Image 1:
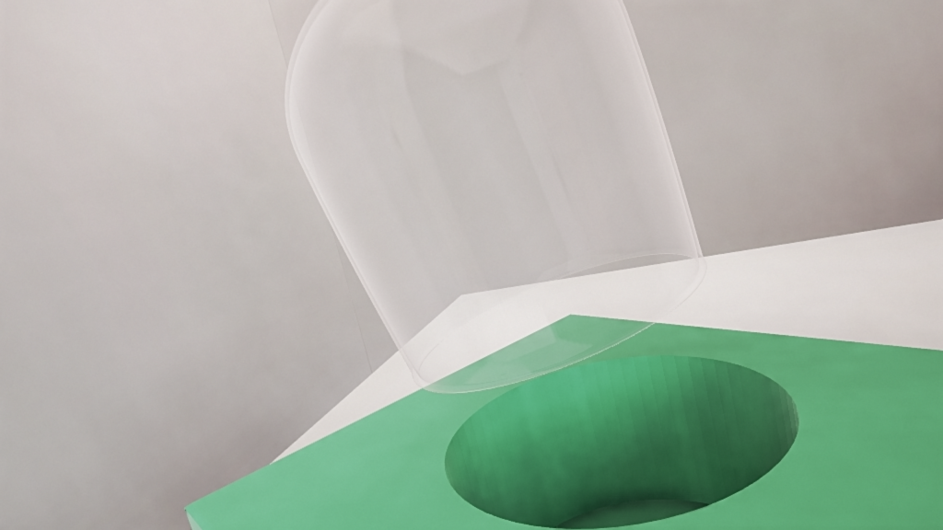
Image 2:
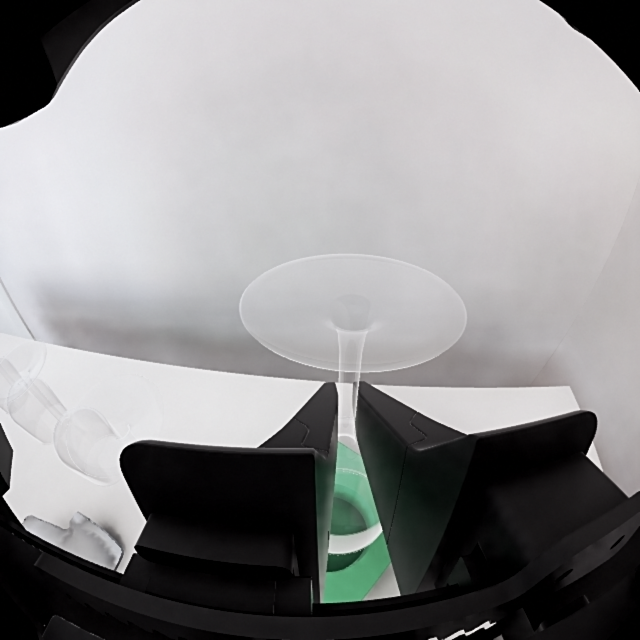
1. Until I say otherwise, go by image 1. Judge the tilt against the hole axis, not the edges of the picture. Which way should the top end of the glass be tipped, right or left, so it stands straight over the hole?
It should be tipped right.
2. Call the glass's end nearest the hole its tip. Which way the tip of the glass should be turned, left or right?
It should be turned to the left.
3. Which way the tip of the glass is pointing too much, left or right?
It points too much to the right.
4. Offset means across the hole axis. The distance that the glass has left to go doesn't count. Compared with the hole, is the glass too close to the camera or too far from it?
Too far
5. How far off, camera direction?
6.9 mm too far from the camera.
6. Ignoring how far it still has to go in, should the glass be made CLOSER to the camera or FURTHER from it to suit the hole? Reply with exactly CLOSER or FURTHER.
CLOSER
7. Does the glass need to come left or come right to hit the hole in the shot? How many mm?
Right, 5.4 mm
